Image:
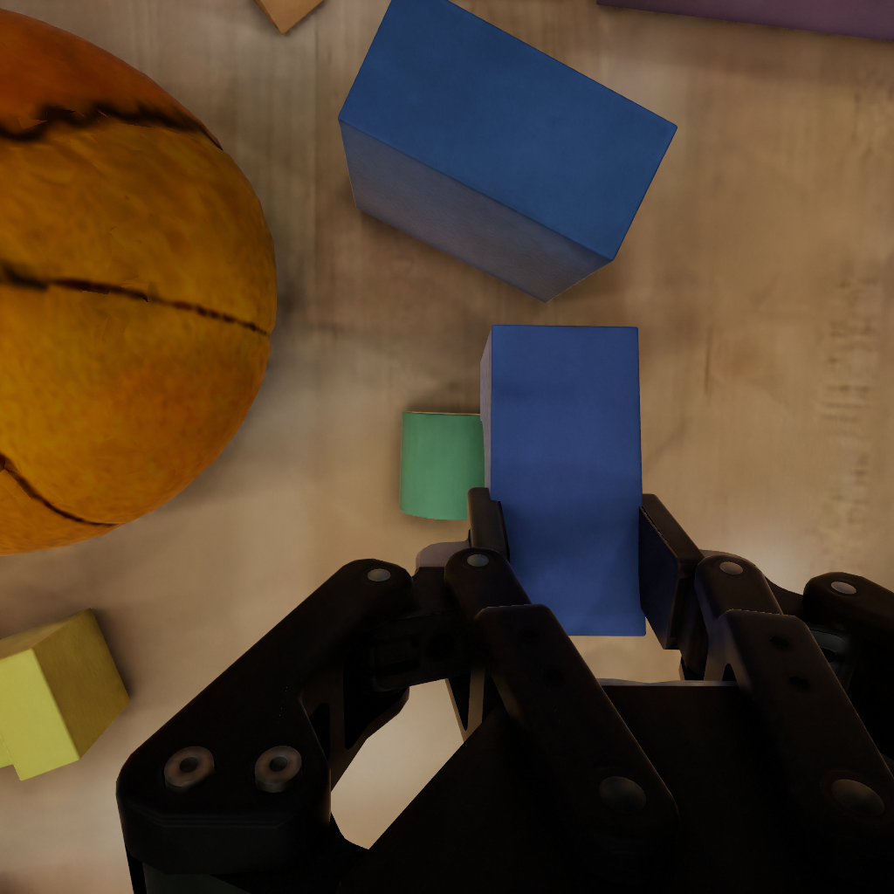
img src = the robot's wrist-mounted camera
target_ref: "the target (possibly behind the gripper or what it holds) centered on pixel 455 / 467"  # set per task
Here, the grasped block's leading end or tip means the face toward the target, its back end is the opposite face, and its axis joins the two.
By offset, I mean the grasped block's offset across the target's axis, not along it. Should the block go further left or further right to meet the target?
left
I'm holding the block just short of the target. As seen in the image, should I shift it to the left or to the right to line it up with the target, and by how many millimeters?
To the left, 23.4 mm
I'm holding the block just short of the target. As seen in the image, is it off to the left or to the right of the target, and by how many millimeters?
To the right, 23.4 mm
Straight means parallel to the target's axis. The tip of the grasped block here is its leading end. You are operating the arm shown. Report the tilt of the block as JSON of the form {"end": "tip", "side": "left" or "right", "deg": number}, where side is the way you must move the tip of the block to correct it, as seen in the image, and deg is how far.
{"end": "tip", "side": "left", "deg": 3}
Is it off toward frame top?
No
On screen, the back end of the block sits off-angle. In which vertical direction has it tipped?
Up
